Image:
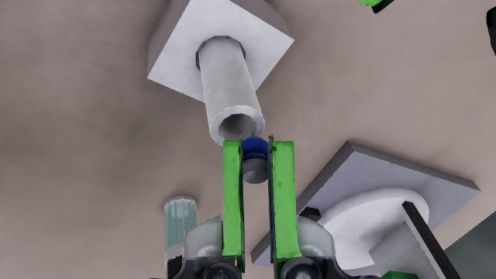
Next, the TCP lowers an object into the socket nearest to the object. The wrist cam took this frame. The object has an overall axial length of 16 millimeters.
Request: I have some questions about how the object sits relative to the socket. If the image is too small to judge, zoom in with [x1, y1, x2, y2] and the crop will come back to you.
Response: [210, 90, 310, 190]
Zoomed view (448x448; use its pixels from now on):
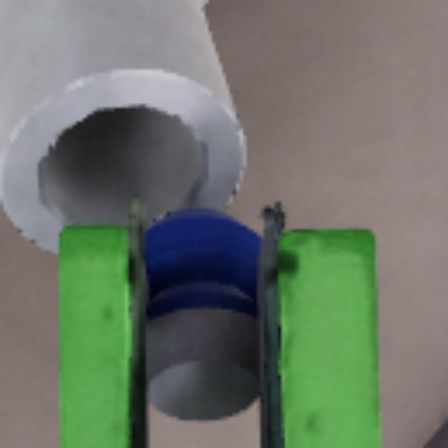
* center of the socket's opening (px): [123, 173]
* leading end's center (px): [196, 241]
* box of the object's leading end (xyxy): [131, 199, 260, 279]
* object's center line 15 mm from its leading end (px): [203, 381]
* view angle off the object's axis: 52 degrees
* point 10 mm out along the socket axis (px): [141, 250]
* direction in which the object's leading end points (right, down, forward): [-0.03, -0.78, 0.62]
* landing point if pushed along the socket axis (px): [191, 224]
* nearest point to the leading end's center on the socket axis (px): [127, 190]

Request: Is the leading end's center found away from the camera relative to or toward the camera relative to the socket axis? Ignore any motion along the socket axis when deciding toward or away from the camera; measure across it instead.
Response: away

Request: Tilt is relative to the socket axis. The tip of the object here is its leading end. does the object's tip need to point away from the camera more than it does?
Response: yes

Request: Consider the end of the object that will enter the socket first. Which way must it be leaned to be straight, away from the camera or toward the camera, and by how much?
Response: Away from the camera, 8°
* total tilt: 12 degrees
